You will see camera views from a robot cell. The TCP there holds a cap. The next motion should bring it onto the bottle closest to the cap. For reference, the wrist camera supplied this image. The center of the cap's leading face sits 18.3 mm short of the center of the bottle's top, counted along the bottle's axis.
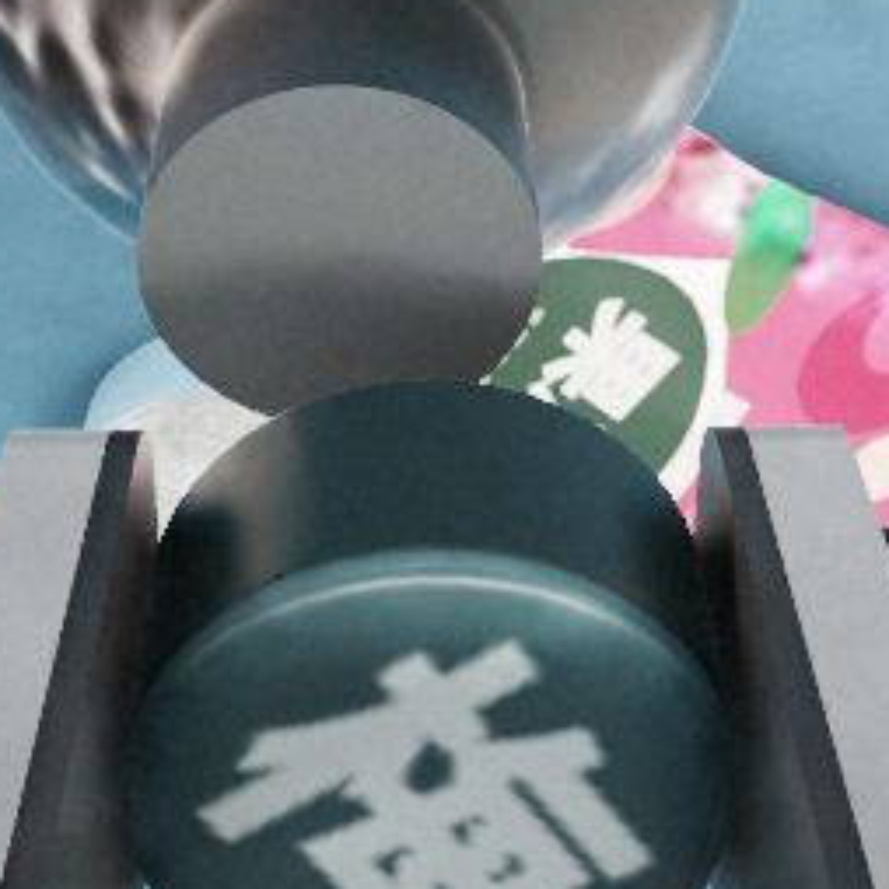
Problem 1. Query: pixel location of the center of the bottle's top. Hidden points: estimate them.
[339, 264]

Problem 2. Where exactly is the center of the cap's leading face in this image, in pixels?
[426, 609]

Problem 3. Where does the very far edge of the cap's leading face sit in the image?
[424, 817]

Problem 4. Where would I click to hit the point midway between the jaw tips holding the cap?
[427, 651]

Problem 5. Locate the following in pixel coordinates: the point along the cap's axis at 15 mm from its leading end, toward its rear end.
[430, 816]

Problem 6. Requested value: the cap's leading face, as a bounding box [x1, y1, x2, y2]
[148, 377, 701, 816]

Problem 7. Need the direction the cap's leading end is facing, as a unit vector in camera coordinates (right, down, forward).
[-0.02, -0.44, 0.90]

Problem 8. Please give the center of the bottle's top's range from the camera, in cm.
12.3 cm

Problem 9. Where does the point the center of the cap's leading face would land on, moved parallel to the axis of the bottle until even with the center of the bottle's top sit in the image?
[421, 403]

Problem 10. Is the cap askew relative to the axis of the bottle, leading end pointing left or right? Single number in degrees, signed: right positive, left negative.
0.4

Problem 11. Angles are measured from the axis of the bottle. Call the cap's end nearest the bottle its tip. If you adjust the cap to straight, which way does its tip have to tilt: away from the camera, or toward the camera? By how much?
Toward the camera, 3.0 degrees

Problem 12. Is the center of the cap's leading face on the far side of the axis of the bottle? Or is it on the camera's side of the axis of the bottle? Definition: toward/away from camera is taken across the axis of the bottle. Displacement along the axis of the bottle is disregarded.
Far side

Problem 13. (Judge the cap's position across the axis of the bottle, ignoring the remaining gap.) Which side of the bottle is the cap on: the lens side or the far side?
the far side

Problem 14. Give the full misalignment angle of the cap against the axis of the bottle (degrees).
3.0°
